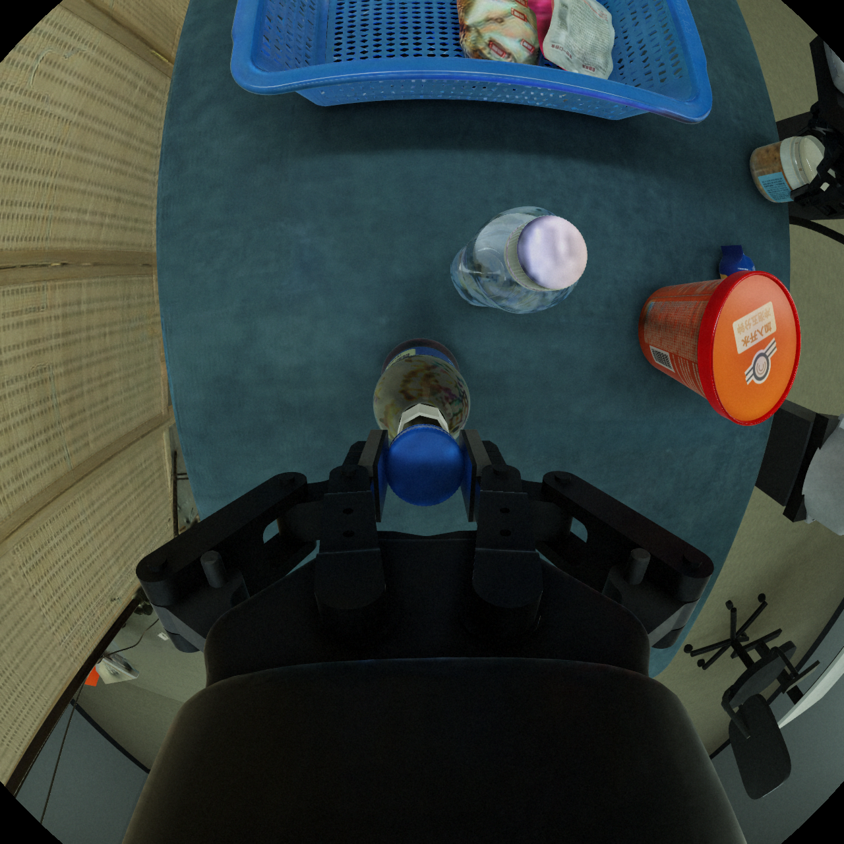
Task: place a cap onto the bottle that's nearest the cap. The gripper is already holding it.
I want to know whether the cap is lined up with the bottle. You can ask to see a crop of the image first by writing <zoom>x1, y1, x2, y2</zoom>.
<zoom>320, 390, 480, 550</zoom>
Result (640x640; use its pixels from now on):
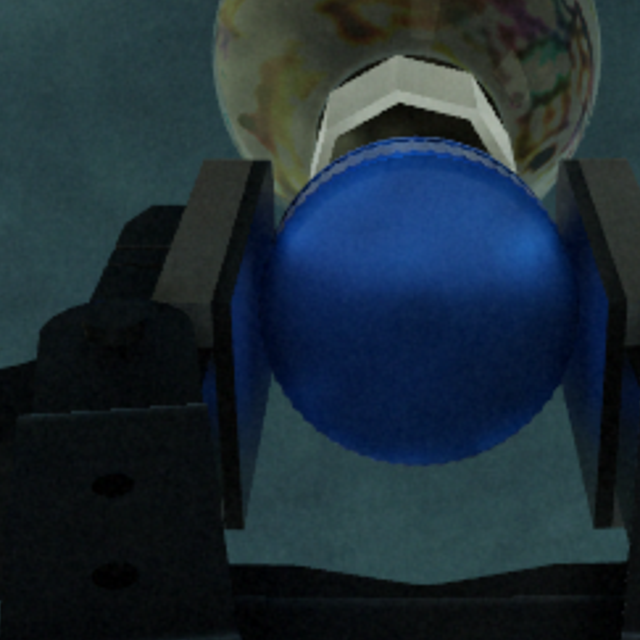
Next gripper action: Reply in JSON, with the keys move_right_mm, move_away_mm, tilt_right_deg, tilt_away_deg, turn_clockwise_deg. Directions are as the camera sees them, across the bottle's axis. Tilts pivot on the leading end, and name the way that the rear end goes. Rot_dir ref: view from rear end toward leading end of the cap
{"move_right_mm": -0.1, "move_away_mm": 0.1, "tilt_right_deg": -1, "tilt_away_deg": 16, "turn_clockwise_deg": 0}
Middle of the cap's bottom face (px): (415,285)
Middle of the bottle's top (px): (411,190)
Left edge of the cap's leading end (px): (266,291)
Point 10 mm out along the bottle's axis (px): (412,222)
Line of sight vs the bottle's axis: 21.2 degrees
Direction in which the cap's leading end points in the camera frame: [-0.02, -0.04, 1.00]
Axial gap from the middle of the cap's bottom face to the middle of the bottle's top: 27.3 mm
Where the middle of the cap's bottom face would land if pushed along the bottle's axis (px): (411,189)
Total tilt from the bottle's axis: 16.5 degrees
